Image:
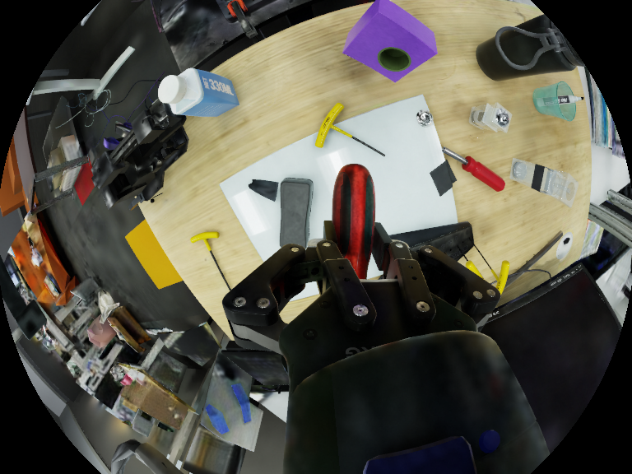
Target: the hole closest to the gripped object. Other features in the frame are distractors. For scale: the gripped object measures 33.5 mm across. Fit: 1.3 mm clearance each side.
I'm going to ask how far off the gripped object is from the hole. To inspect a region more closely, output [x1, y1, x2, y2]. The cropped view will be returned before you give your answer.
[200, 0, 570, 370]
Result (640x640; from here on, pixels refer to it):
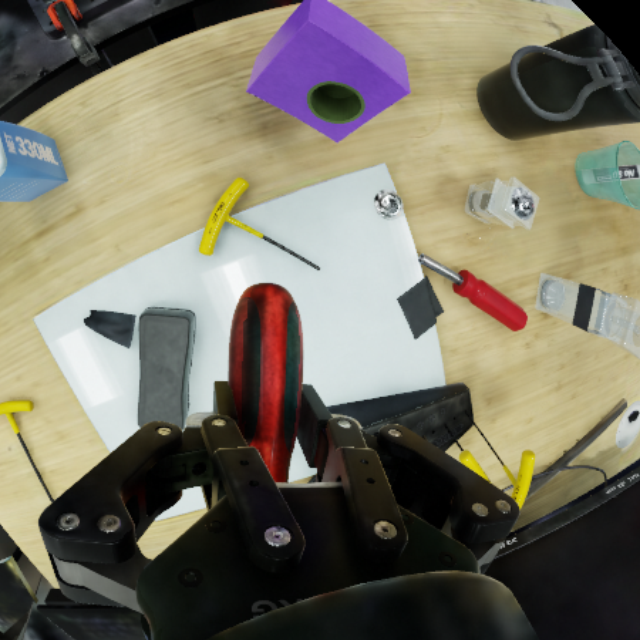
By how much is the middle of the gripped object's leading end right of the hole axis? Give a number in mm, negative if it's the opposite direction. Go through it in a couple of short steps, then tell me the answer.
Leading end at (266, 287), hole at (335, 103)
Gap along the axis ≈ 165.8 mm
Pushed straight in, it lands at (302, 78)
Its miss has a component of 35.5 px left
Scale that way ≈ 1.47 px/mm
Offset = 35.5 / 1.47 = 24.1 mm
So: -24.1
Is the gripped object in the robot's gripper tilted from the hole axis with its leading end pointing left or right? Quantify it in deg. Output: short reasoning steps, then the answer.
Leading end at (266, 287)
50 mm back along its center line: (265, 392)
If it were straight, that would be at (245, 390)
The difference has a component of 19.6 px right
At about 2.26 px/mm, that's 19.6 / 2.26 = 8.7 mm
Its tail end leans asin(8.7 / 50) = 10° that way, so its leading end points left
So: left, 10°
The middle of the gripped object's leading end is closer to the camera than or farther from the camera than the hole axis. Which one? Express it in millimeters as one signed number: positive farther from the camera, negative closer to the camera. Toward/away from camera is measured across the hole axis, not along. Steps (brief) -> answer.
Leading end at (266, 287), hole at (335, 103)
Gap along the axis ≈ 165.8 mm
Pushed straight in, it lands at (302, 78)
Its miss has a component of 19.1 px closer to the camera
Scale that way ≈ 1.04 px/mm
Offset = 19.1 / 1.04 = 18.4 mm
So: -18.4
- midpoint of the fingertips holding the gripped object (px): (261, 401)
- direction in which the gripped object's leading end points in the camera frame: [0.05, -0.99, 0.09]
